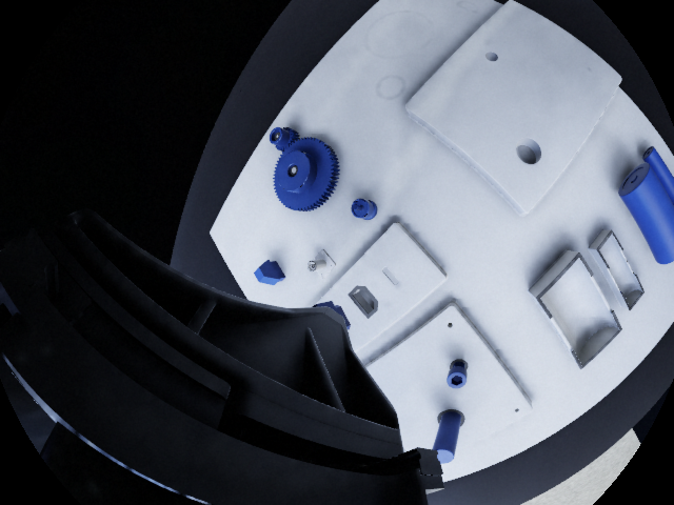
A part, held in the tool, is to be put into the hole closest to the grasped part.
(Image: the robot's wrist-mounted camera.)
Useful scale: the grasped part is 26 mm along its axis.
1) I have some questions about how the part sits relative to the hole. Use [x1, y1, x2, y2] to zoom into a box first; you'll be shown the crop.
[310, 260, 420, 370]
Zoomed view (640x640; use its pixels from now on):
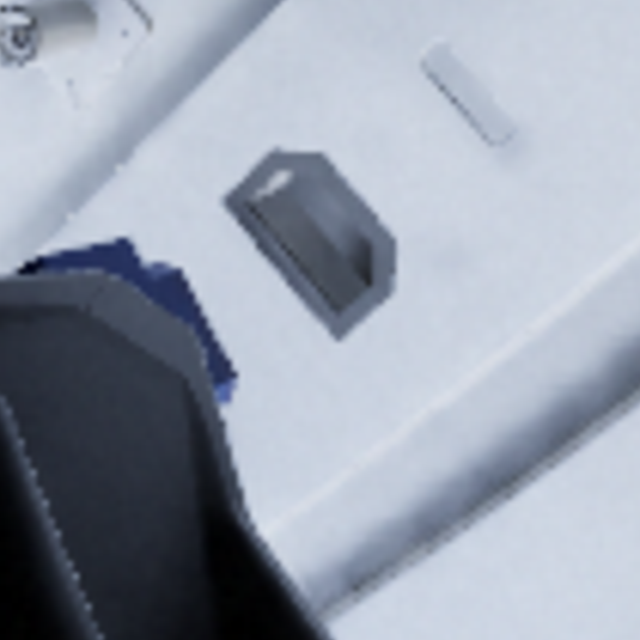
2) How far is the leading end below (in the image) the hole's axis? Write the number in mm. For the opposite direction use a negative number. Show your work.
Leading end at [180, 339], hole at [316, 235]
Gap along the axis ≈ 35.6 mm
Pushed straight in, it lands at [317, 253]
Its miss has a component of 17.5 px down in the image
Scale that way ≈ 7.7 px/mm
Offset = 17.5 / 7.7 = 2.3 mm
Answer: 2.3
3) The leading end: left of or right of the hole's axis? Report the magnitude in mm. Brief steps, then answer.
Leading end at [180, 339], hole at [316, 235]
Gap along the axis ≈ 35.6 mm
Pushed straight in, it lands at [317, 253]
Its miss has a component of 2.2 px right
Scale that way ≈ 7.46 px/mm
Offset = 2.2 / 7.46 = 0.3 mm
Answer: 0.3 mm right
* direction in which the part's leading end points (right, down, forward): [0.47, 0.06, 0.88]
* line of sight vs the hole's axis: 28°
